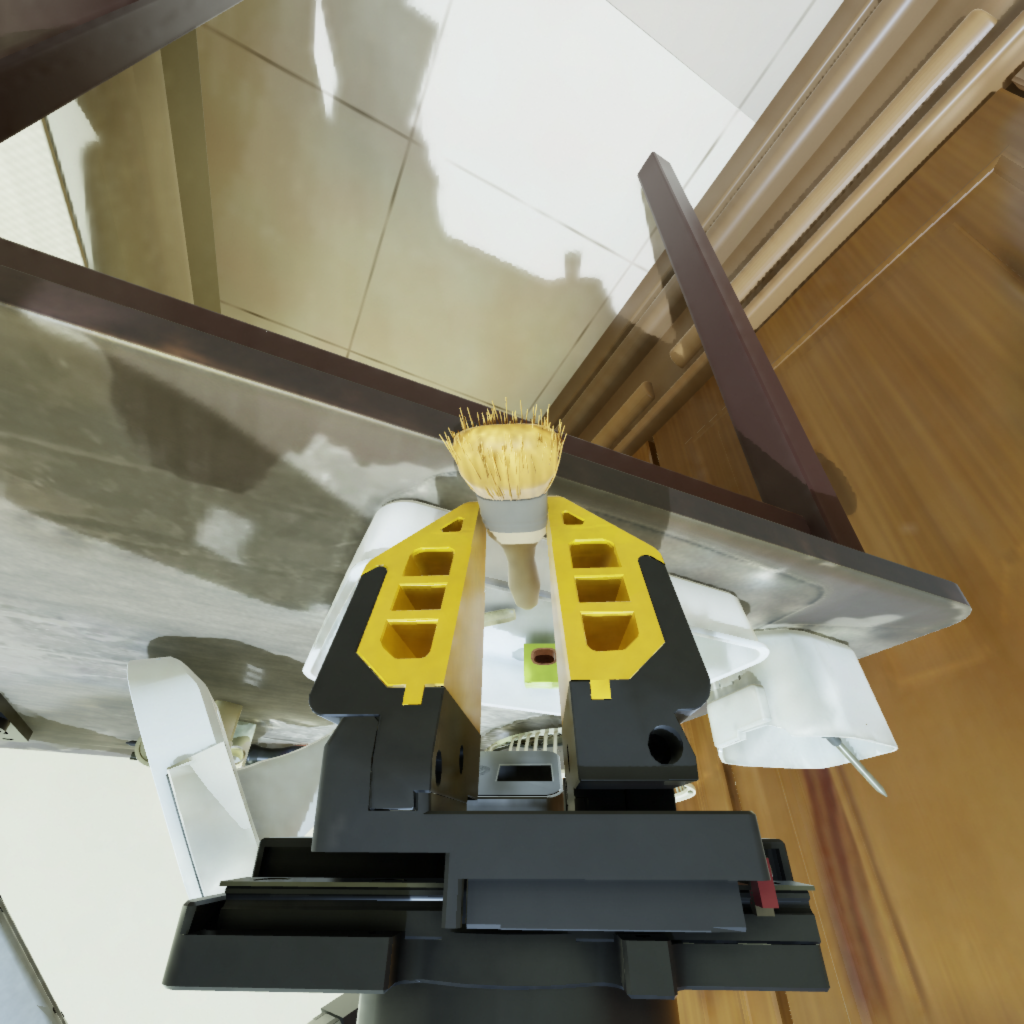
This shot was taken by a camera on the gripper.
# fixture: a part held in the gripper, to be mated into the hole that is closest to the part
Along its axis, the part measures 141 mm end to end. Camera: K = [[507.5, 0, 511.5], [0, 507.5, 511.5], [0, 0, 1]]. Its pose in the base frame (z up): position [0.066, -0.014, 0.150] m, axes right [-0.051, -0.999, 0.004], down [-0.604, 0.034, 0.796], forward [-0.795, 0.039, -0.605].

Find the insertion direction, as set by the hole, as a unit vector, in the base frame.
[-0.98, 0.00, -0.22]

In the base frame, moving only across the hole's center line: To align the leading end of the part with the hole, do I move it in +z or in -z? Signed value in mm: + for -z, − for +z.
-2.6

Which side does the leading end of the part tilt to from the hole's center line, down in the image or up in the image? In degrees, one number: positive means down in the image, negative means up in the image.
+0.6

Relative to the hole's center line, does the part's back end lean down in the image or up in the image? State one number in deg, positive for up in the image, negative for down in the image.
+0.6

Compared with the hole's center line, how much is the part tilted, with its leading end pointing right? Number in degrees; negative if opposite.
+0.7

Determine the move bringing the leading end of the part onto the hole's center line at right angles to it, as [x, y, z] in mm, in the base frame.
[-0.6, -8.3, 2.6]

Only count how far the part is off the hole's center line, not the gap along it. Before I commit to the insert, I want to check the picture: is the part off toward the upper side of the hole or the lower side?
It's off toward the upper side in the picture.

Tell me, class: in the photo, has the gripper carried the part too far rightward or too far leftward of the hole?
It has carried it too far leftward.
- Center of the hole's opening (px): (544, 656)
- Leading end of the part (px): (527, 605)
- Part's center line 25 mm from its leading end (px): (525, 589)
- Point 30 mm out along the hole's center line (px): (544, 648)
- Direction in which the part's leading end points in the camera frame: [0.06, 0.43, 0.90]
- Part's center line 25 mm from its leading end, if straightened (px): (525, 589)
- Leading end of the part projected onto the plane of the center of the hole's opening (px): (531, 652)
